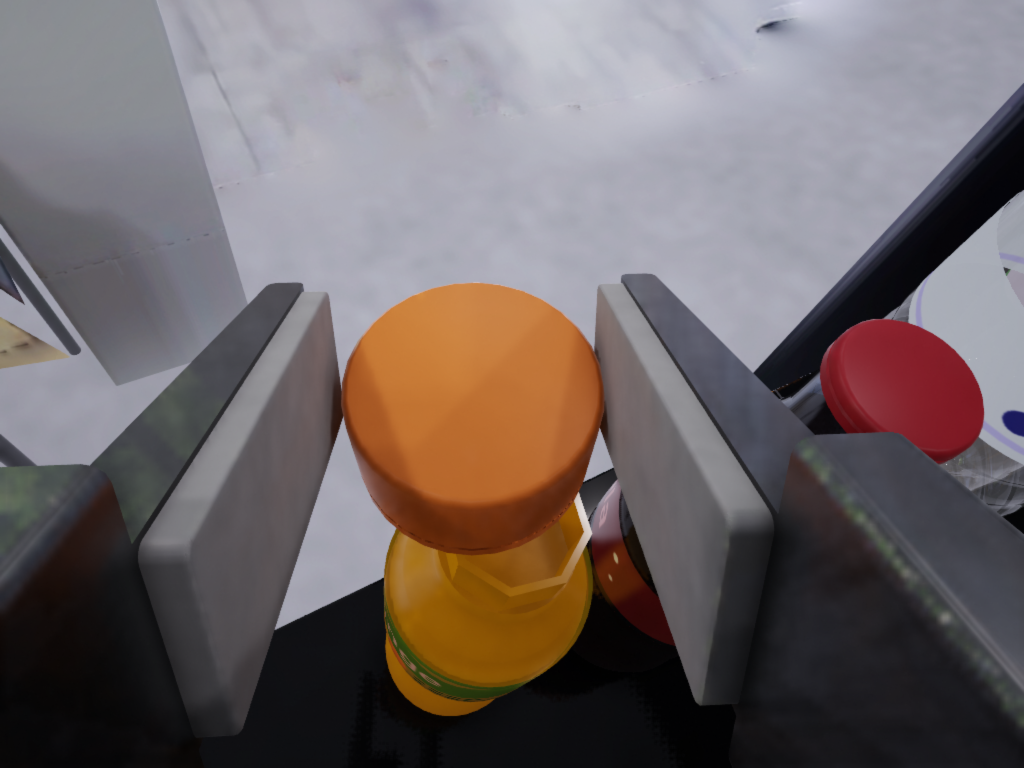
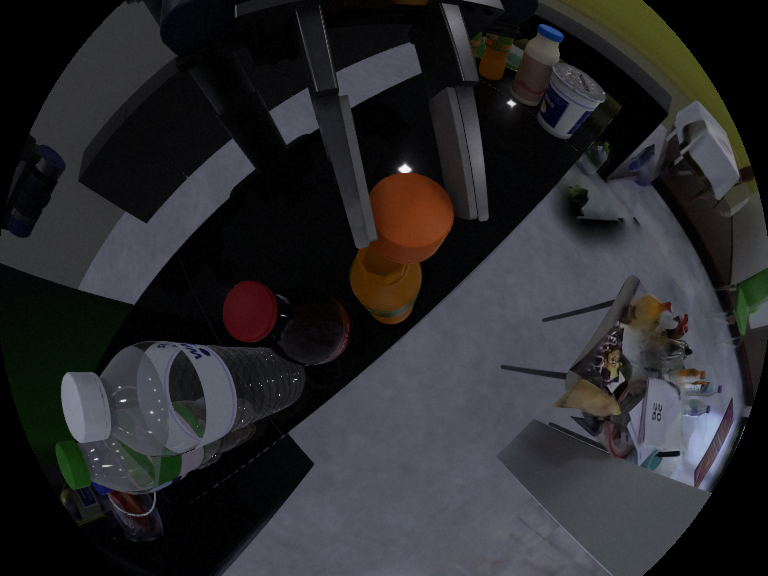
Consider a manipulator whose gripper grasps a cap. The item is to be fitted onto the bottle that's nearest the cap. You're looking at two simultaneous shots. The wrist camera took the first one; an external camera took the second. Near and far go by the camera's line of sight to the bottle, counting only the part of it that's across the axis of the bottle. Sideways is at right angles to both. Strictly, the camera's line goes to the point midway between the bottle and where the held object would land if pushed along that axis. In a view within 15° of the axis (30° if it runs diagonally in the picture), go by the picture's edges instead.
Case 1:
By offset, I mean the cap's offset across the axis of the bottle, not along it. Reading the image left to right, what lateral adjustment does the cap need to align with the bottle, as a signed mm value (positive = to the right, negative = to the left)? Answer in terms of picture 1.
+11 mm
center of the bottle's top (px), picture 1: x=519, y=520
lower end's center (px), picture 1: x=474, y=444
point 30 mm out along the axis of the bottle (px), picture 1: x=554, y=456
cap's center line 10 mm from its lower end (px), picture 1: x=474, y=410
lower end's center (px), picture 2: x=405, y=227
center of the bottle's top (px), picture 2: x=381, y=254
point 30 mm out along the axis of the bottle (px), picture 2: x=377, y=229
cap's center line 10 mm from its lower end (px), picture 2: x=408, y=216
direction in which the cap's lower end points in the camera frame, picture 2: [-0.06, 0.22, 0.97]
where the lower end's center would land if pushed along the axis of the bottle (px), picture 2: x=404, y=251
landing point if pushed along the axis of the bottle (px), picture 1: x=456, y=510
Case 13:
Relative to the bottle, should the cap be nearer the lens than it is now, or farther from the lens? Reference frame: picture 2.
Nearer
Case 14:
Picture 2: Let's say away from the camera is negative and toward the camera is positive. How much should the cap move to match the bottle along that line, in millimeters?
+1 mm
